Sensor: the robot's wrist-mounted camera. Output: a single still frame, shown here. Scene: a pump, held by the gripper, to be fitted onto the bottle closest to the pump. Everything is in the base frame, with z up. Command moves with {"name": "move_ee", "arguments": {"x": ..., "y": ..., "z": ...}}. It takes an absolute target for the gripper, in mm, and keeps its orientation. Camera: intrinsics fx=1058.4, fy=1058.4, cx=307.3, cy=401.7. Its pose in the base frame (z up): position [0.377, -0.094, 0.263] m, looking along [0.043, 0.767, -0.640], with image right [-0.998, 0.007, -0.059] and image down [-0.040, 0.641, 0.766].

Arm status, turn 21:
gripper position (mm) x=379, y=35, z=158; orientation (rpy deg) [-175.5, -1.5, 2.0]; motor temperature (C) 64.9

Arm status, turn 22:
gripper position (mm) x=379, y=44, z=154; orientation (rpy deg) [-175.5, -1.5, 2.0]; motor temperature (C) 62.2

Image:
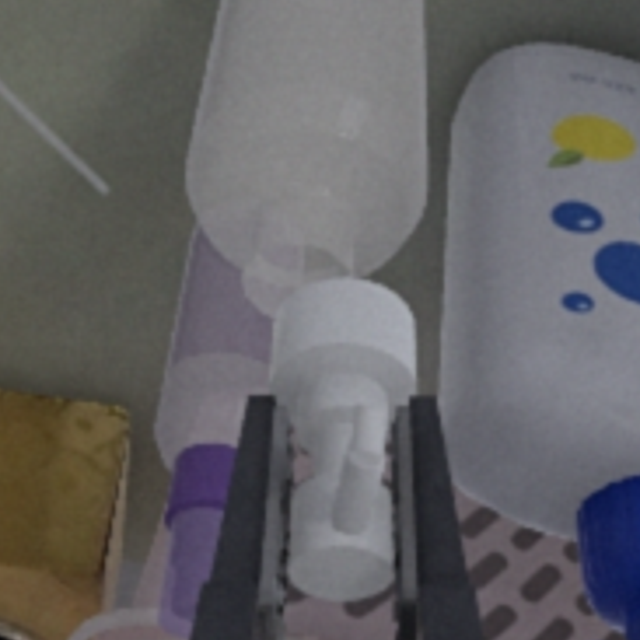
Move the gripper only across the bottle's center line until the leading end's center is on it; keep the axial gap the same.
{"name": "move_ee", "arguments": {"x": 387, "y": 35, "z": 154}}
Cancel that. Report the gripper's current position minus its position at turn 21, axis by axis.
x=0, y=9, z=-4
